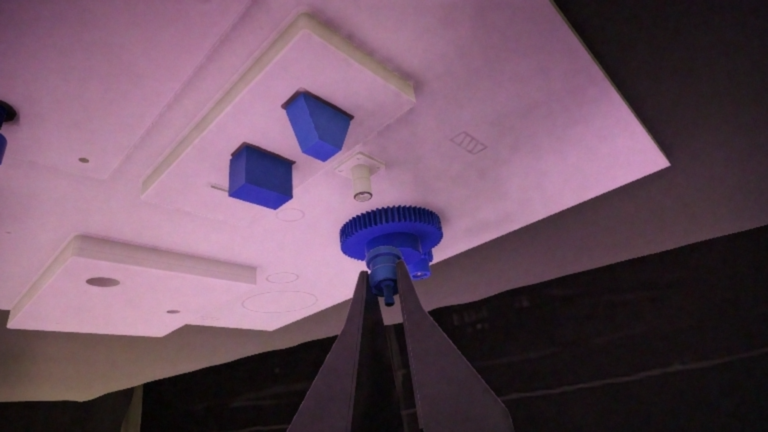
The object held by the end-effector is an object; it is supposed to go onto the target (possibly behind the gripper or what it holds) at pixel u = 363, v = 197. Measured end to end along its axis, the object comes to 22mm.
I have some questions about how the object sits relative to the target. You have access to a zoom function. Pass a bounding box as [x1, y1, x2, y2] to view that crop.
[310, 140, 500, 330]
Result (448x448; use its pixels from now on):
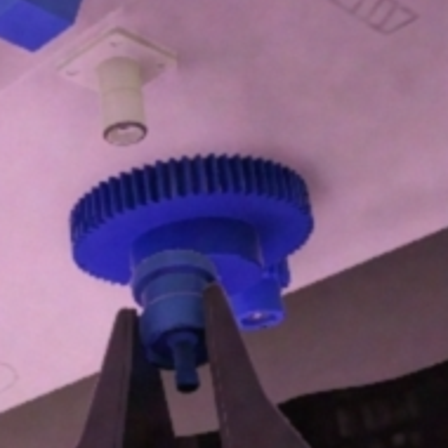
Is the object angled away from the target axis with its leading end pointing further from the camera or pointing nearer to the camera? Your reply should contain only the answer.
further
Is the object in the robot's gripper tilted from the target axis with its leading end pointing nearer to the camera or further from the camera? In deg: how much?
further, 16°
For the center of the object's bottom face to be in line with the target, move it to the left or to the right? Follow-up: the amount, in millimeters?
left, 5.4 mm
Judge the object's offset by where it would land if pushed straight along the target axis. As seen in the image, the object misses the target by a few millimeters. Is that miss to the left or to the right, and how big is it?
To the right, 5.4 mm
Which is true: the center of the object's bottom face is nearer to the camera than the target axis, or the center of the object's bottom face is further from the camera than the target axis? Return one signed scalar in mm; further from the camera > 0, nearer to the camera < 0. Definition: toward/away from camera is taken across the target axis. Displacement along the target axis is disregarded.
-5.3
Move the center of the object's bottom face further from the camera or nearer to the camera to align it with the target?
further
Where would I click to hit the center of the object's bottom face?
(173, 275)
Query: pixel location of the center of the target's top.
(125, 135)
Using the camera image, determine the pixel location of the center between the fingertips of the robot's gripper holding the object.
(184, 320)
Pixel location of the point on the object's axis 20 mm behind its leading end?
(186, 375)
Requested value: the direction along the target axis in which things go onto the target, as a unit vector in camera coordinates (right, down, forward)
[-0.12, -0.89, 0.44]
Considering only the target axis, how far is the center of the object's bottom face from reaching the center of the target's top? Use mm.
31.2 mm
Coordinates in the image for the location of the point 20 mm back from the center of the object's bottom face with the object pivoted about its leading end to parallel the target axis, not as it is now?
(188, 389)
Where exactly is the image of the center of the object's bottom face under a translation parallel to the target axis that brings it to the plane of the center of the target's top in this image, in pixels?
(152, 117)
